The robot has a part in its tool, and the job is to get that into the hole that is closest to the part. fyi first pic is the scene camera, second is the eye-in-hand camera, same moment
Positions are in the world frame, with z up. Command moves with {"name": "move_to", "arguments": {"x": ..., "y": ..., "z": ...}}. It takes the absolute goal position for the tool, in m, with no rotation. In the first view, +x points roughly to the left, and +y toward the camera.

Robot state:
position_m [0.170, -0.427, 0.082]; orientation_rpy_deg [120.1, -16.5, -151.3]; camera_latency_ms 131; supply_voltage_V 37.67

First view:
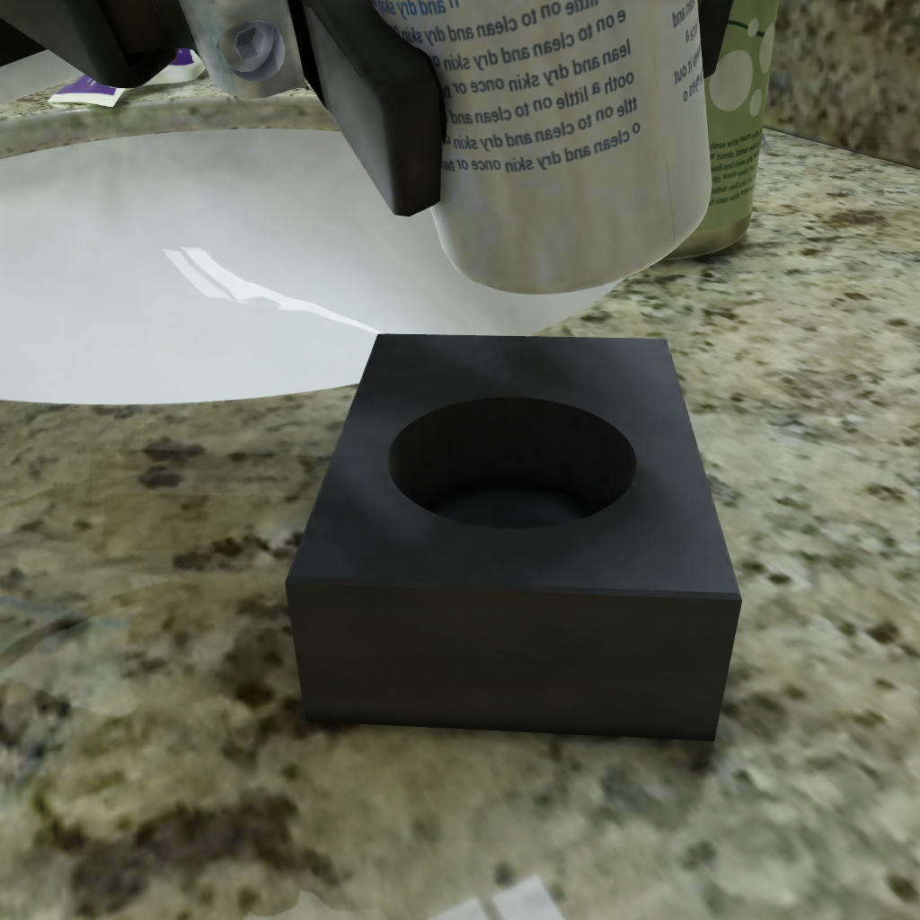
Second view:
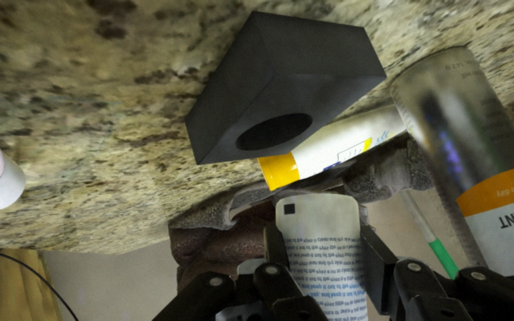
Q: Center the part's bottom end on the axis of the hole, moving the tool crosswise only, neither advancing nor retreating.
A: {"name": "move_to", "arguments": {"x": 0.178, "y": -0.424, "z": 0.082}}
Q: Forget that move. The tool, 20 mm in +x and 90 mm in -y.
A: {"name": "move_to", "arguments": {"x": 0.190, "y": -0.517, "z": 0.082}}
